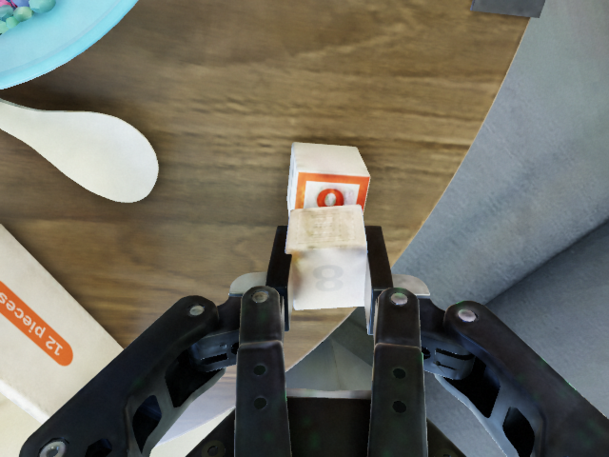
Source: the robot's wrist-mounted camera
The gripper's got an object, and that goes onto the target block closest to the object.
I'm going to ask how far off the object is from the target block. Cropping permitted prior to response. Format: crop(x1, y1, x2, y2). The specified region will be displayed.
crop(210, 120, 430, 340)
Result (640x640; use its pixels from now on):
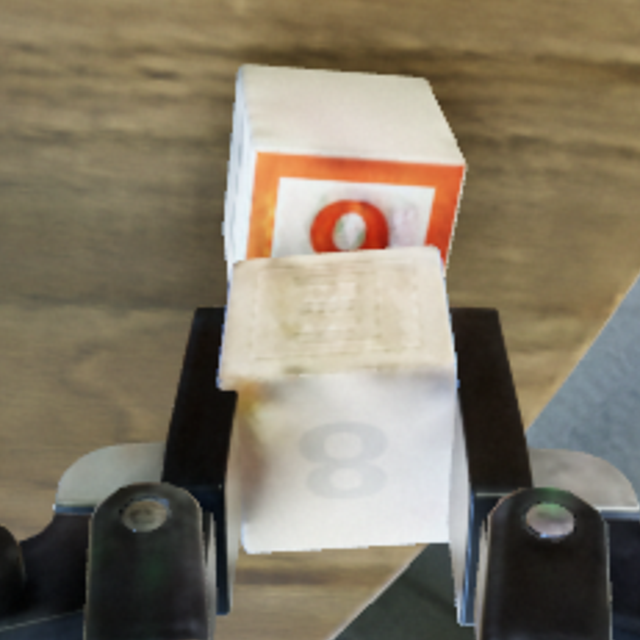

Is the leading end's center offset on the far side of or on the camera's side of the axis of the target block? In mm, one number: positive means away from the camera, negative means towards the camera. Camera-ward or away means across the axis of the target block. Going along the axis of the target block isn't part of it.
11.5

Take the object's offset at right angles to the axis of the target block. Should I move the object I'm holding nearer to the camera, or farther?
I should move it nearer.

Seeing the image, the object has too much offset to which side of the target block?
The left

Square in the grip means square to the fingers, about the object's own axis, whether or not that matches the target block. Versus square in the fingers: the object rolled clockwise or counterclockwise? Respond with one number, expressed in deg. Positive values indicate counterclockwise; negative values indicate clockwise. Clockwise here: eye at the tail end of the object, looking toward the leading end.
5

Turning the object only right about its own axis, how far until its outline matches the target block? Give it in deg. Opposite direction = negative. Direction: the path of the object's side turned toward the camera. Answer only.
12

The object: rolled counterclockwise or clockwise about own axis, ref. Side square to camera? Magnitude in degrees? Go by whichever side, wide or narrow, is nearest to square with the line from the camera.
Counterclockwise, 4°

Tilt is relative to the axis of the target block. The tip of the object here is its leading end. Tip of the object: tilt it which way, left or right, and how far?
6° to the left

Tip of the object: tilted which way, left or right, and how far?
6° to the right

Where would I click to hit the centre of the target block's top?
(347, 251)

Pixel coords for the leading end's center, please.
(342, 335)

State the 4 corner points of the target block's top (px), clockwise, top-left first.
(252, 147), (470, 161), (433, 344), (232, 335)

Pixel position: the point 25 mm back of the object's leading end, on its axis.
(344, 447)

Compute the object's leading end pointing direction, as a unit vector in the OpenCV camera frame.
[0.03, -0.55, 0.83]

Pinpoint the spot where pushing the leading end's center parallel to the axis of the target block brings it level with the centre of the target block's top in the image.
(339, 323)

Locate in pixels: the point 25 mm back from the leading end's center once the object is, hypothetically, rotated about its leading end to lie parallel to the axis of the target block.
(365, 444)

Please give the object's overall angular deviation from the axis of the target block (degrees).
6°
